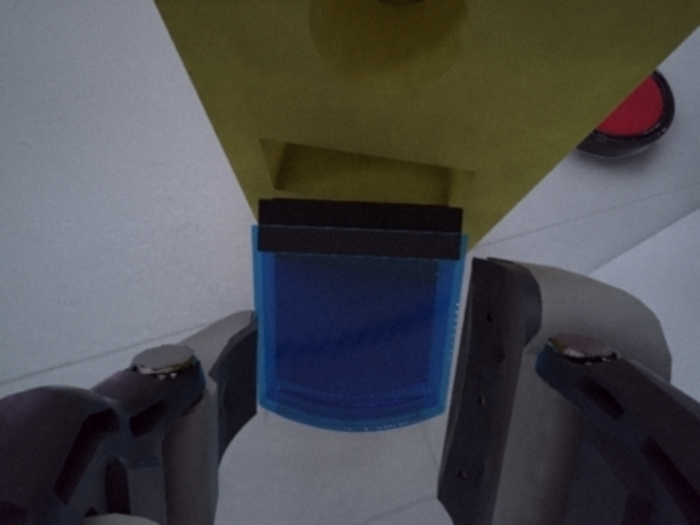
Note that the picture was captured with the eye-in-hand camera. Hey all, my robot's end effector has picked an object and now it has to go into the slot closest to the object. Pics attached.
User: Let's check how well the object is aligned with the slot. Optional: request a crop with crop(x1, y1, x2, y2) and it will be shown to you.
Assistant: crop(100, 95, 530, 525)
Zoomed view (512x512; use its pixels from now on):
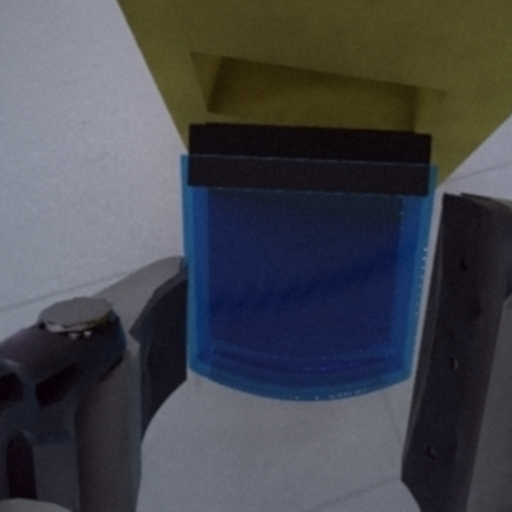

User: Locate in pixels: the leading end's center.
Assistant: (309, 129)

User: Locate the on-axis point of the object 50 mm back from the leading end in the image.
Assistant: (299, 360)

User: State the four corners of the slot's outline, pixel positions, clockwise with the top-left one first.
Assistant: (188, 50), (449, 91), (413, 144), (207, 112)

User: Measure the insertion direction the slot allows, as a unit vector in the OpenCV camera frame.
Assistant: [0.15, -0.94, 0.32]

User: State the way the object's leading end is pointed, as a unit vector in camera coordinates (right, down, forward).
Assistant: [0.04, -1.00, -0.08]

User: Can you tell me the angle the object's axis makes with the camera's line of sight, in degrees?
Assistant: 85 degrees

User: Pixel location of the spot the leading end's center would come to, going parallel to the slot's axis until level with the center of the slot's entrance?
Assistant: (314, 95)

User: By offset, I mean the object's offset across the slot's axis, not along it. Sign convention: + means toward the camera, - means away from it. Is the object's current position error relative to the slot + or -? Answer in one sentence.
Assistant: The error is +.

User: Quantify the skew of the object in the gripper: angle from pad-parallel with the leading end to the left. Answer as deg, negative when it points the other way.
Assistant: 1

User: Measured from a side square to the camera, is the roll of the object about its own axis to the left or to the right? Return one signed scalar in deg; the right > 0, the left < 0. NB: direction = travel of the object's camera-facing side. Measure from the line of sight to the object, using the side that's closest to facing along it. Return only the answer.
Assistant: 2

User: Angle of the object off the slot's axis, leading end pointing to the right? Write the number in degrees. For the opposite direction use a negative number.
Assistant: -6

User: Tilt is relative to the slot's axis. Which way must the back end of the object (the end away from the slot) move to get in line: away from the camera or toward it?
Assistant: Toward it

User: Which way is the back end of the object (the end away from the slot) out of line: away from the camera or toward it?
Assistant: Away from the camera
